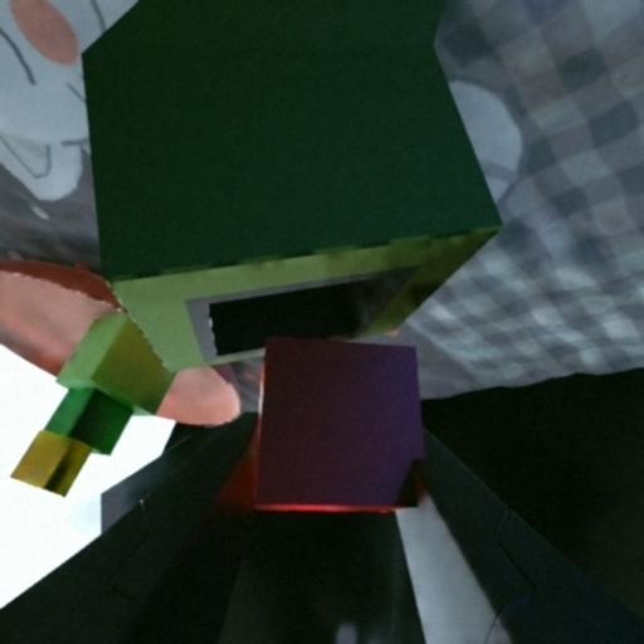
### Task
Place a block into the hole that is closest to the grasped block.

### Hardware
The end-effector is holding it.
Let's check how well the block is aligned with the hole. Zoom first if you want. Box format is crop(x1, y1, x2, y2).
crop(90, 170, 450, 530)
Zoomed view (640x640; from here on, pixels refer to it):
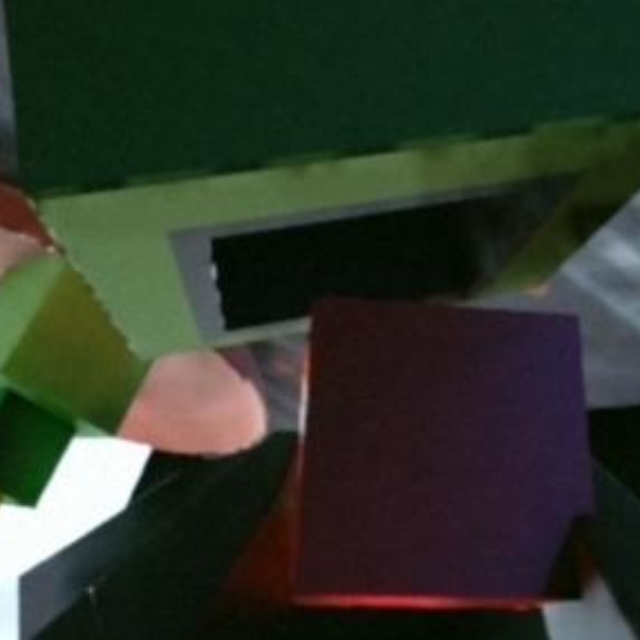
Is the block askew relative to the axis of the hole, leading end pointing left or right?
Right
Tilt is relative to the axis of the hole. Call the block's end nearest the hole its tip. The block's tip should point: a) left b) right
a
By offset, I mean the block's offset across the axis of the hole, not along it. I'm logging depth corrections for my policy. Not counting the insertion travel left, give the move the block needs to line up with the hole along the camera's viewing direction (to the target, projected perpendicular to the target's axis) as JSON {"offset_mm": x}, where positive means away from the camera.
{"offset_mm": -15.0}
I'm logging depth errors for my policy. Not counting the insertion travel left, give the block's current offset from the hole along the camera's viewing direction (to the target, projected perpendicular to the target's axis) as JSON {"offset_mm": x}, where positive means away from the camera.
{"offset_mm": 15.0}
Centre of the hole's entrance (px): (366, 269)
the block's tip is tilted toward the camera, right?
no
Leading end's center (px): (425, 347)
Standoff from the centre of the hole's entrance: 7.3 mm
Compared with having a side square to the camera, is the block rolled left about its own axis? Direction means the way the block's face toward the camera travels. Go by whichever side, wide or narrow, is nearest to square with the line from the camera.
No
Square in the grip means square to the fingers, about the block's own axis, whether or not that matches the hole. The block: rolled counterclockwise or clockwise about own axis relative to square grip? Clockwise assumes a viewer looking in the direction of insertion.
Clockwise
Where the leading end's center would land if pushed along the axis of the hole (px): (412, 293)
